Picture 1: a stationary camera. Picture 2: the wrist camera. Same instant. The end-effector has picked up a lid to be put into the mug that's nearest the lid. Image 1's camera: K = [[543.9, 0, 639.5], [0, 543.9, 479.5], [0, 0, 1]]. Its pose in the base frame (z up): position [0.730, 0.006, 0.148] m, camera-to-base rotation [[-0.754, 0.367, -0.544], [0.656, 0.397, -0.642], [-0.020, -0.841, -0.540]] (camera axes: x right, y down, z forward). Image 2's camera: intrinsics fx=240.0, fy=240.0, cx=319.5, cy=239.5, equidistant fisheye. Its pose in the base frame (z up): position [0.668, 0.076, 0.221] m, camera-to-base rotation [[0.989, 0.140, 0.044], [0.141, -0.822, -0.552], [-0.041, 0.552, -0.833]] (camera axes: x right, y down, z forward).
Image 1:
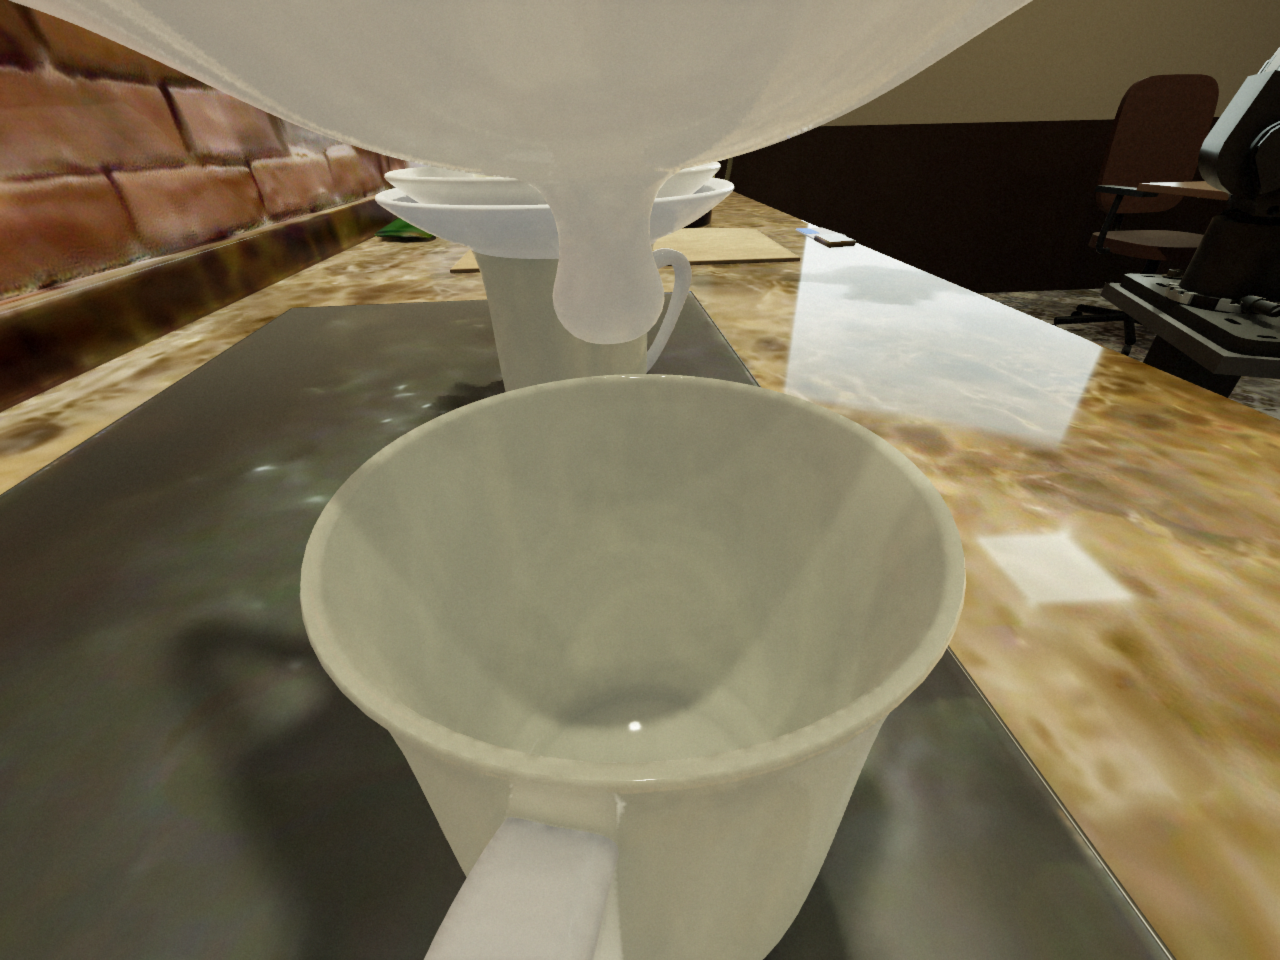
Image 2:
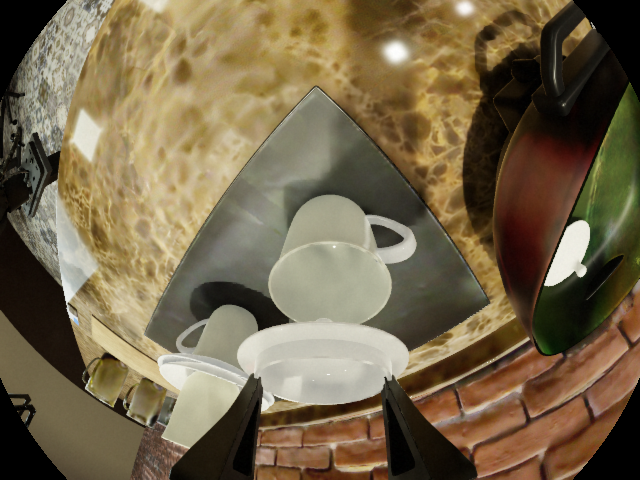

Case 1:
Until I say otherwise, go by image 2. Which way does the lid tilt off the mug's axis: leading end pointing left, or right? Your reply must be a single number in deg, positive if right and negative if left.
-1
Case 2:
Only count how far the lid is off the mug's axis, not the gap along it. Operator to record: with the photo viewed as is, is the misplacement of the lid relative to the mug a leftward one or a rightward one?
Leftward
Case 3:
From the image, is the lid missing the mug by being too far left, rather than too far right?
Yes
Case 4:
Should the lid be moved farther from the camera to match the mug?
No
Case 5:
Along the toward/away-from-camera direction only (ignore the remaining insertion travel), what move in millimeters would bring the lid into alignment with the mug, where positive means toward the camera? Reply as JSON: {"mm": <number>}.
{"mm": 6.3}
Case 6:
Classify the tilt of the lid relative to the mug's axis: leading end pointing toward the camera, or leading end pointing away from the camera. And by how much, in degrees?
toward, 1°
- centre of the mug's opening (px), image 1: [632, 484]
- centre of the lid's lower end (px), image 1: [611, 338]
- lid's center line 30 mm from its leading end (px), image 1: [592, 67]
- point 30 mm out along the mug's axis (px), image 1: [625, 271]
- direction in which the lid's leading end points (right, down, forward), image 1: [0.04, 0.84, 0.55]
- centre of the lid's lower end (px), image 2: [323, 321]
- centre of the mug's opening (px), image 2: [329, 293]
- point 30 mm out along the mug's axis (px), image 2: [329, 328]
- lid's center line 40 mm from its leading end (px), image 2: [323, 376]
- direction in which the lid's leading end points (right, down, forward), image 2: [0.02, -0.56, 0.83]
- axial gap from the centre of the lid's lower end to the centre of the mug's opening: 19.8 mm
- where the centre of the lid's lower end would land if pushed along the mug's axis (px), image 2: [324, 299]
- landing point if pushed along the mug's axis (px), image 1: [617, 461]
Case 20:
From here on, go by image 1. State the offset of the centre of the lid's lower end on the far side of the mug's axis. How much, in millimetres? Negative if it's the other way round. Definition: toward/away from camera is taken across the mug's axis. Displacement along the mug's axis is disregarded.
7.0
